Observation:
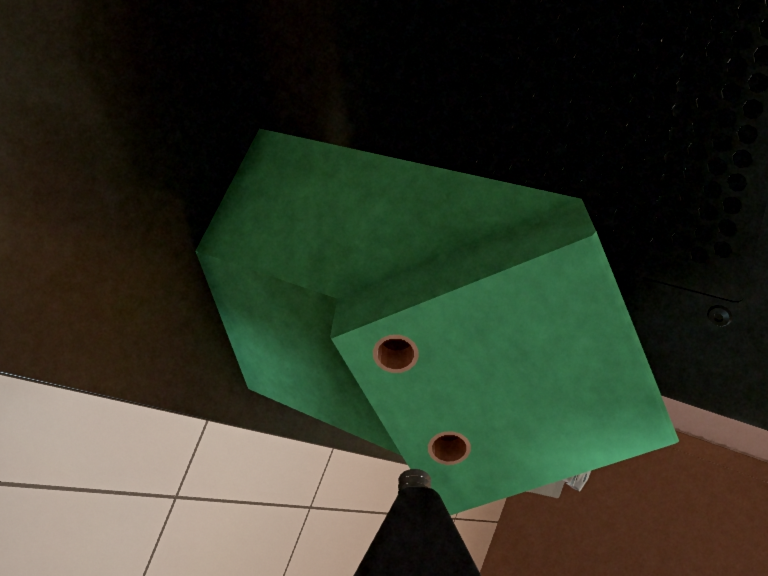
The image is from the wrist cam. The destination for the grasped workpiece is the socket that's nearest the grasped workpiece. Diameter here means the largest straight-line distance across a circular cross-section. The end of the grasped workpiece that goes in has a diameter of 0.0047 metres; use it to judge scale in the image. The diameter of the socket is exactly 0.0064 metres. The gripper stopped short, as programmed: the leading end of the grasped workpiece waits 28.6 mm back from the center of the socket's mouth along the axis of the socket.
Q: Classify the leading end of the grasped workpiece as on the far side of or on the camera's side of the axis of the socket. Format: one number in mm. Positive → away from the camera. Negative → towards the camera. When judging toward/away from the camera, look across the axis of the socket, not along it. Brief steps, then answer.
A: Leading end at [414, 477], socket at [395, 354]
Gap along the axis ≈ 28.6 mm
Pushed straight in, it lands at [416, 364]
Its miss has a component of 9.6 px away from the camera
Scale that way ≈ 4.75 px/mm
Offset = 9.6 / 4.75 = 2.0 mm
Answer: +2.0
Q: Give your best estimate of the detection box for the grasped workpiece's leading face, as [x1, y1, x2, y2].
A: [398, 465, 431, 488]
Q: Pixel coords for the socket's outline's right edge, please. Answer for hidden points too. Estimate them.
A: [414, 354]
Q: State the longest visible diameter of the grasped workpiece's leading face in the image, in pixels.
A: 33 px
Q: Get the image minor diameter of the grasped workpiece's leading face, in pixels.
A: 23 px
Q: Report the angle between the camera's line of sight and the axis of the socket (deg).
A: 34°
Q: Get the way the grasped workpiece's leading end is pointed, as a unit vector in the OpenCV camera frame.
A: [0.04, -0.54, 0.84]
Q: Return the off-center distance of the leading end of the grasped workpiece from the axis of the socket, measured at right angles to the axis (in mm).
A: 4.2 mm
